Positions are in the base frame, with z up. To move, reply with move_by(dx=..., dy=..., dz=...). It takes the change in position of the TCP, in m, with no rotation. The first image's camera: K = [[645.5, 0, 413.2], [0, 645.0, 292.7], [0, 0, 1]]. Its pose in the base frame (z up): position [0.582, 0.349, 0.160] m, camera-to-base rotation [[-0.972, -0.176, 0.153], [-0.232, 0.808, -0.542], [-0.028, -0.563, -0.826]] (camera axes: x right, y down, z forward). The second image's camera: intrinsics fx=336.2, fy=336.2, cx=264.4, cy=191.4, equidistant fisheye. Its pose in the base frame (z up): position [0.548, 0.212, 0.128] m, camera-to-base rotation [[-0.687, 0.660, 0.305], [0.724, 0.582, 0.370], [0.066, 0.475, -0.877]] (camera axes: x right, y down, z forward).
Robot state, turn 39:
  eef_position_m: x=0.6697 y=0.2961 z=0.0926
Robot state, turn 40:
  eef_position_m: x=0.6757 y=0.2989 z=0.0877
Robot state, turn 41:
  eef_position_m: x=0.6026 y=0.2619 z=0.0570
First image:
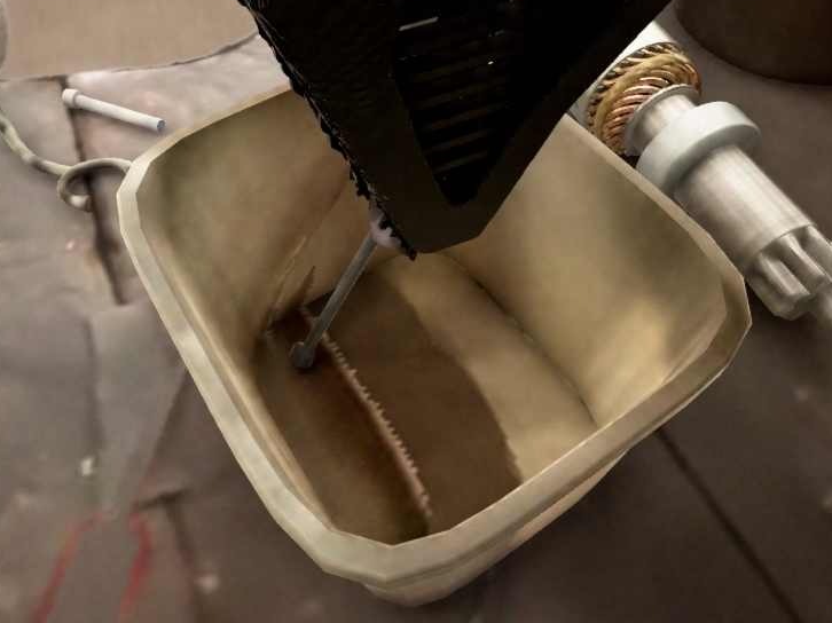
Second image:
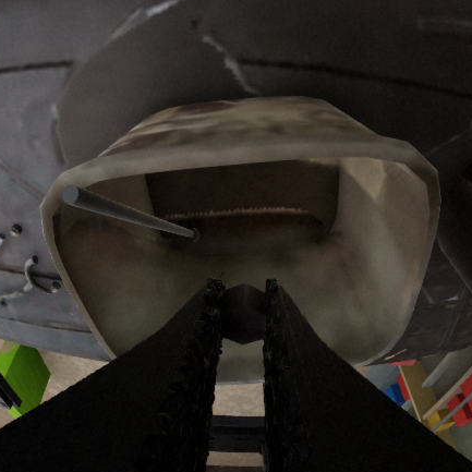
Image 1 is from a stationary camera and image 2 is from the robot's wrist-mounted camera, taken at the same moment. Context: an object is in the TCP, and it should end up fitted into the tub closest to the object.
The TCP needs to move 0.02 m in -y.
move_by(dx=0.0000, dy=-0.0200, dz=0.0000)
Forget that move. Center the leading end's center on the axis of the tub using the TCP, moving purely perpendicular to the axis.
move_by(dx=0.0002, dy=0.0013, dz=0.0000)
